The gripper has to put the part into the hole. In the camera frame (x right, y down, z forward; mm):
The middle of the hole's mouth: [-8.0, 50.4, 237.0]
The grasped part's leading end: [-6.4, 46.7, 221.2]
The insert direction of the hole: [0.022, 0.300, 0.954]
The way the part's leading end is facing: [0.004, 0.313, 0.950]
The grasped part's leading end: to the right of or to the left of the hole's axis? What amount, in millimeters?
Right, 2.0 mm
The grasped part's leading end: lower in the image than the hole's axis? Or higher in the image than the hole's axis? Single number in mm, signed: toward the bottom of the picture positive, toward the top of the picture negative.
1.2
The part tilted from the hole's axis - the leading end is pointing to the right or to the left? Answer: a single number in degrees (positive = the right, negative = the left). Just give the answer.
-1
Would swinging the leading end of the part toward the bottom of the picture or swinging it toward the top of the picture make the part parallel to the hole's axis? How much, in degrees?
Up, 1°
